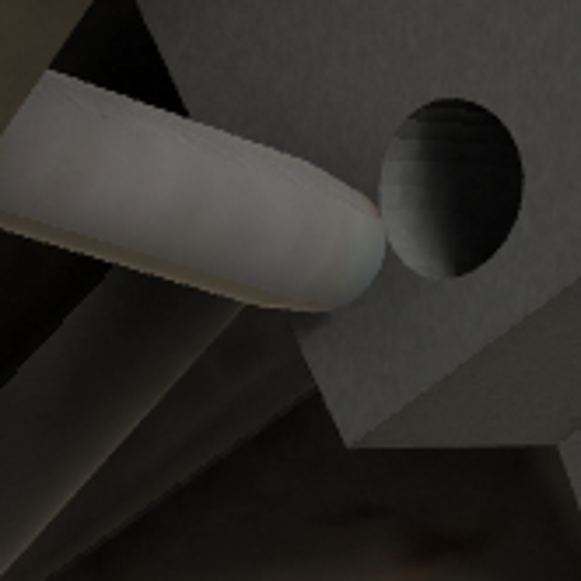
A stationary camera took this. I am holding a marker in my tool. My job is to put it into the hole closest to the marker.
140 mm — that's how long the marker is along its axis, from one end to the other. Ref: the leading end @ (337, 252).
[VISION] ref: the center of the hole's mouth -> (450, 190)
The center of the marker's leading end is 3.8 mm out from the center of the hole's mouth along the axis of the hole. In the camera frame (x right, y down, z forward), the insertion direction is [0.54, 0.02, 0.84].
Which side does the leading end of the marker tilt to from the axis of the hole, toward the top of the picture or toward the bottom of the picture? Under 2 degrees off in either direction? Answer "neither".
Down
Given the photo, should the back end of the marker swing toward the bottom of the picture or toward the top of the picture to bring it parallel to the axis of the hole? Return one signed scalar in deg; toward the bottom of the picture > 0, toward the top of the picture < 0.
8.0
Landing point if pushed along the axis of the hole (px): (359, 253)
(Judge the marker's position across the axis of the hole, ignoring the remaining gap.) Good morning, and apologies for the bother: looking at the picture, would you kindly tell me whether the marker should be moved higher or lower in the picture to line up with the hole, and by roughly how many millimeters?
Higher, by 7 mm
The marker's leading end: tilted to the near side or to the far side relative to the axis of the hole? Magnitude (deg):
Far side, 5.5 degrees
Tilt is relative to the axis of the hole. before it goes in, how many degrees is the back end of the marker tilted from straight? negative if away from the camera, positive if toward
+5.5°
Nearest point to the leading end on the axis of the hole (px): (428, 189)
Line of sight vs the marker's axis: 32.2 degrees
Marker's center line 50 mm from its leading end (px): (62, 167)
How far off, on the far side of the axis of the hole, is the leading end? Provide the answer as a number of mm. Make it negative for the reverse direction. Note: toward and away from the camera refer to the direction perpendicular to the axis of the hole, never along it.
11
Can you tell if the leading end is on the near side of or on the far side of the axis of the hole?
Far side
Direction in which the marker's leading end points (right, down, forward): [0.45, 0.16, 0.88]
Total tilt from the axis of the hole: 9.7 degrees
